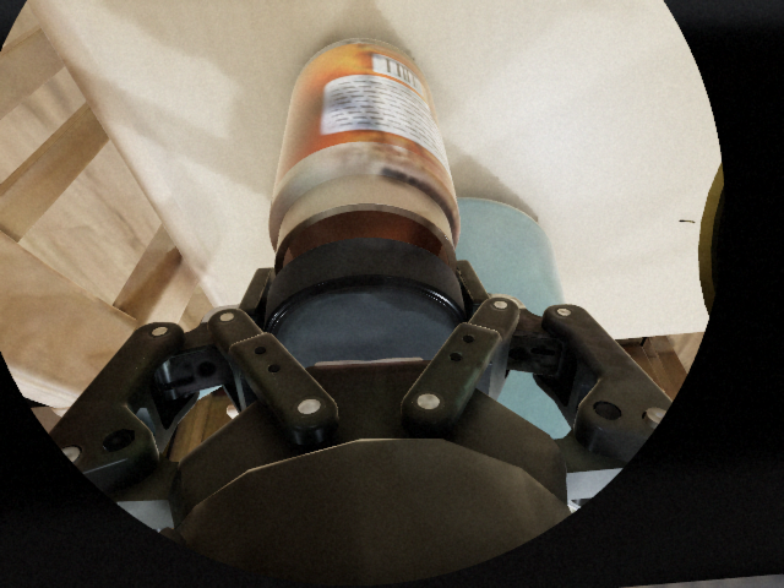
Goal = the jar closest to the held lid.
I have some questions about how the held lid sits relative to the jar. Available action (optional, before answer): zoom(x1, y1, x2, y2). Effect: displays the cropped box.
zoom(220, 30, 610, 420)
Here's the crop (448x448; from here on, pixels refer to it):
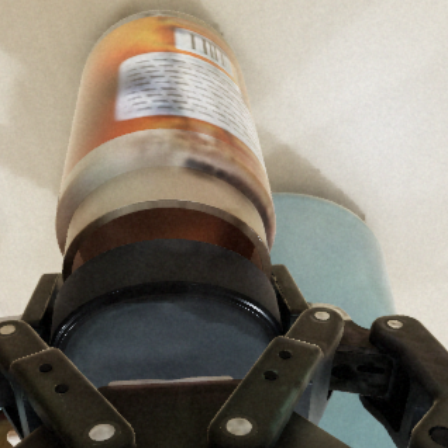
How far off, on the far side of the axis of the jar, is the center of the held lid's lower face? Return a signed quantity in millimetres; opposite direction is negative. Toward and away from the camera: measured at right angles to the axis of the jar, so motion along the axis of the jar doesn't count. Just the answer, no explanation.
+15.0
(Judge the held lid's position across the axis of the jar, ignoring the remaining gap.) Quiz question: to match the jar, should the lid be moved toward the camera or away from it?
Toward it
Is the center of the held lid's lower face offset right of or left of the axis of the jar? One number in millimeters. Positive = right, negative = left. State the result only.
-0.6
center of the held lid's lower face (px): (167, 319)
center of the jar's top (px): (168, 282)
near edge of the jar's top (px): (166, 198)
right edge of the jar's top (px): (271, 280)
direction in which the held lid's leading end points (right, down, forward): [-0.07, -0.76, 0.64]
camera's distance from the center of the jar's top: 16.4 cm
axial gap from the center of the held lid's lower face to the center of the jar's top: 3.1 mm
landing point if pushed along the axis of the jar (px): (167, 312)
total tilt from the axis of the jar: 1 deg
